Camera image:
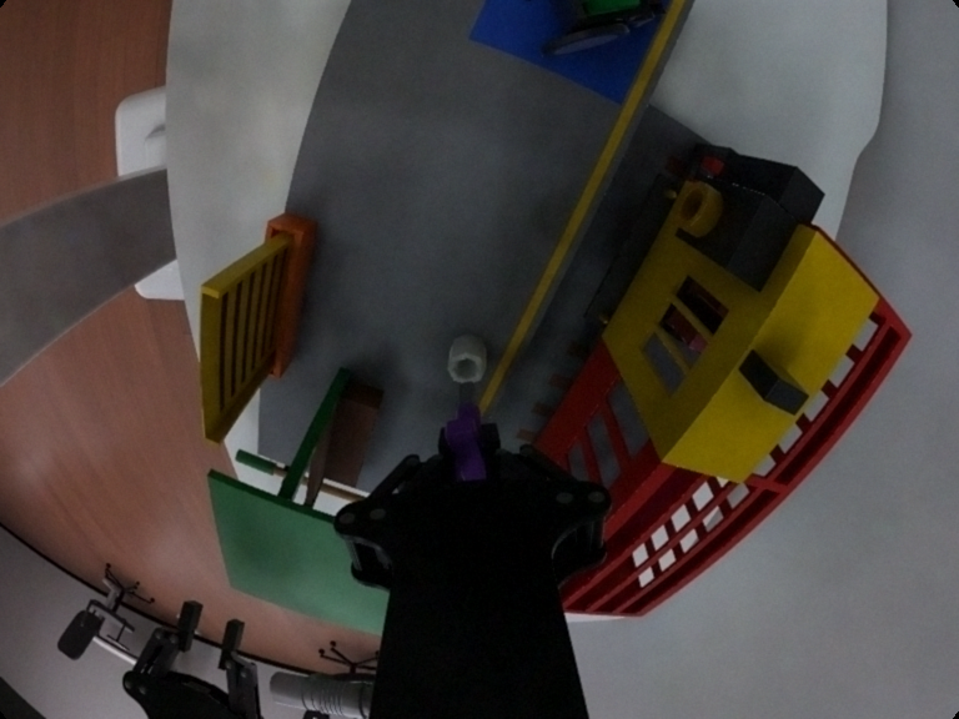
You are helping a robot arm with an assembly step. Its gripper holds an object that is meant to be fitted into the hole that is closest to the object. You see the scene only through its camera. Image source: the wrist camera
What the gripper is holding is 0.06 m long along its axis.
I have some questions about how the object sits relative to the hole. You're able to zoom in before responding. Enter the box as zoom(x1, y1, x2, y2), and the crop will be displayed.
zoom(390, 300, 520, 430)
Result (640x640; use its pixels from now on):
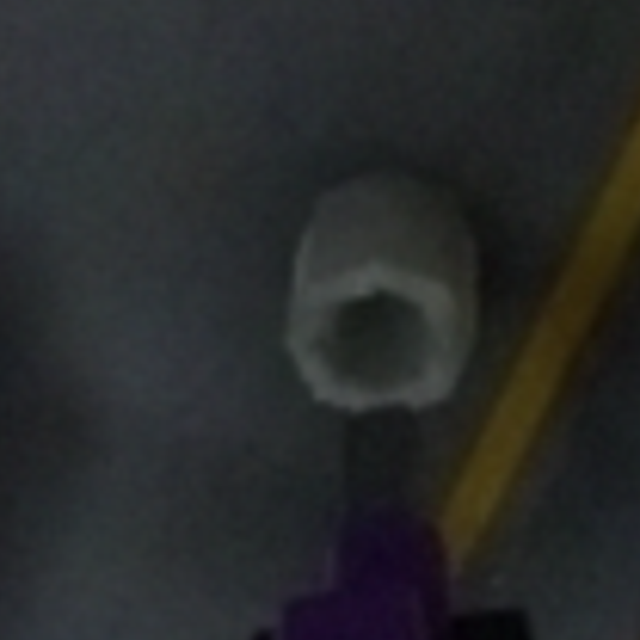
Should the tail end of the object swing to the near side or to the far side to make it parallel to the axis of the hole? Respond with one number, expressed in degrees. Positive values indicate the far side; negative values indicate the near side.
+1
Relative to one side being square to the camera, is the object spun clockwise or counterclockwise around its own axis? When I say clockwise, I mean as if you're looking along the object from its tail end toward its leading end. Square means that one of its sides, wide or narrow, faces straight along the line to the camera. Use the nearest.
counterclockwise
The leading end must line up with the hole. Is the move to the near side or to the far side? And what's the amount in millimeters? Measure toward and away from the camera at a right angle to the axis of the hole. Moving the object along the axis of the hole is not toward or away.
7 mm to the far side
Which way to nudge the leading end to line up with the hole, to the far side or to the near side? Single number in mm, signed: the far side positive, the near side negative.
+7
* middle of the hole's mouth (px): (380, 342)
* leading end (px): (383, 425)
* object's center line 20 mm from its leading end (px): (387, 533)
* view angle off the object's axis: 34°
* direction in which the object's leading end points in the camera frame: [-0.05, -0.50, 0.86]
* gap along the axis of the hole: 28 mm
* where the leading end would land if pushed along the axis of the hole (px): (391, 294)
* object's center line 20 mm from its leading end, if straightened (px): (376, 536)
